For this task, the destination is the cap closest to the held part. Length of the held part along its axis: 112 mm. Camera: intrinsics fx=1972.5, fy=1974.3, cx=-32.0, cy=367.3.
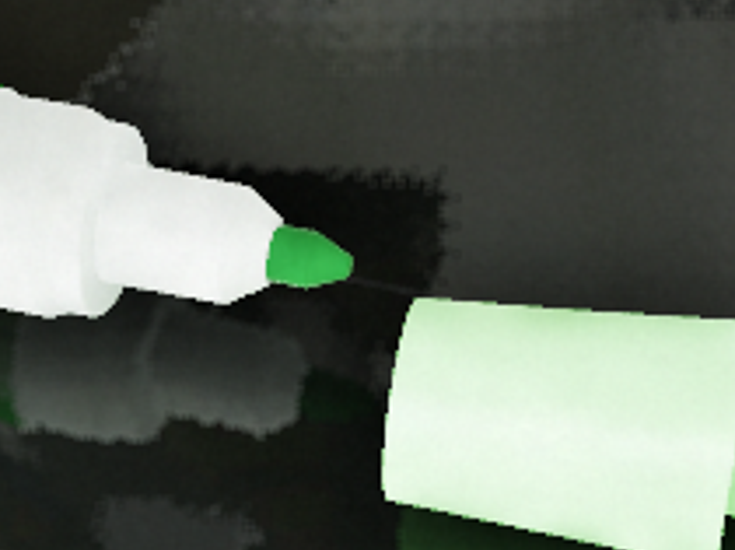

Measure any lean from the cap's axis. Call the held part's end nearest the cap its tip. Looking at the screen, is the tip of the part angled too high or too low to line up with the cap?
Too low
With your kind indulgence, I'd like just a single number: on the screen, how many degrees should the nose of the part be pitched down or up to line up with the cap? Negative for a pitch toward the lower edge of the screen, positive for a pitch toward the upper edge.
+3.9°
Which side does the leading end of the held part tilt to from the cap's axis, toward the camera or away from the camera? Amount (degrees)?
Toward, 2.4°
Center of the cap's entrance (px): [402, 399]
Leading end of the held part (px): [350, 267]
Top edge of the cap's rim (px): [416, 307]
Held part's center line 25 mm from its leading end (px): [46, 208]
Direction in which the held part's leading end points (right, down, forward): [0.91, 0.21, -0.36]
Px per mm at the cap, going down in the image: 13.4
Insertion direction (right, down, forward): [0.93, 0.14, -0.33]
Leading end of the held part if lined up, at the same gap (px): [330, 388]
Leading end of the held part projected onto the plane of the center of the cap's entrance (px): [422, 276]
